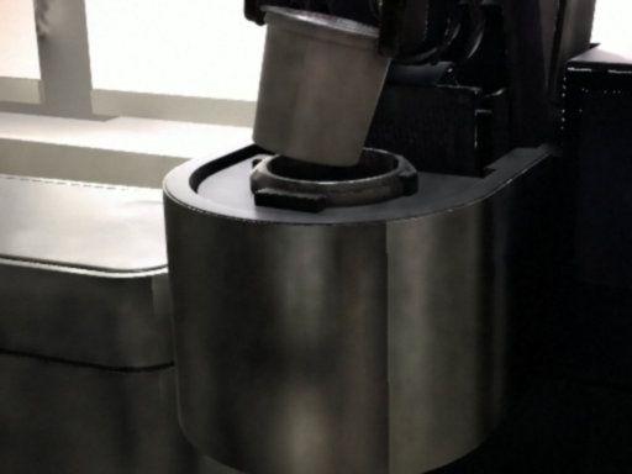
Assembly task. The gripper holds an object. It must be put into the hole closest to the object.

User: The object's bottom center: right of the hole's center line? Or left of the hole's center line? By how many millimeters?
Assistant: 10 mm left
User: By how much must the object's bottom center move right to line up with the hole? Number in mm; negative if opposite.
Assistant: 10
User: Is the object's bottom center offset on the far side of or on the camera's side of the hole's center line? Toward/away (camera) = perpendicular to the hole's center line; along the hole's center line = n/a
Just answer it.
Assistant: camera's side
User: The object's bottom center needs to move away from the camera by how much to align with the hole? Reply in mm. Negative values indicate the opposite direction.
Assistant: 4
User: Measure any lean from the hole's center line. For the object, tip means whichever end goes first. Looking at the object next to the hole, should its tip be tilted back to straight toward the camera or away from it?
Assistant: Its tip should be tilted back away from the camera.
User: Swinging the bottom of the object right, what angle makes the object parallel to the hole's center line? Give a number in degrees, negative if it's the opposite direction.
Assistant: 14.2
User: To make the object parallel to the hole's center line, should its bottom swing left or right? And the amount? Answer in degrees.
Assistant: 14.2° right
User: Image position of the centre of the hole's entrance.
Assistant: (332, 163)
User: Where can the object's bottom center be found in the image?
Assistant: (304, 151)
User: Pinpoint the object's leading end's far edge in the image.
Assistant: (304, 142)
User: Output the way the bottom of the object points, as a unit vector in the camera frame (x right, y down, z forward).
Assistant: [-0.22, 0.95, 0.24]
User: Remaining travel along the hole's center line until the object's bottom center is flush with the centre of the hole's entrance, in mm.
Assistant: 6 mm
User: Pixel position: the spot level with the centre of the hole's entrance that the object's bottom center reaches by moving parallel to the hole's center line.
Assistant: (305, 167)
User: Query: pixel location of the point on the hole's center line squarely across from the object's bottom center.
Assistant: (332, 147)
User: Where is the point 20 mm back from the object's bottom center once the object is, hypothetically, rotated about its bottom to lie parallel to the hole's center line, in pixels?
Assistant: (302, 93)
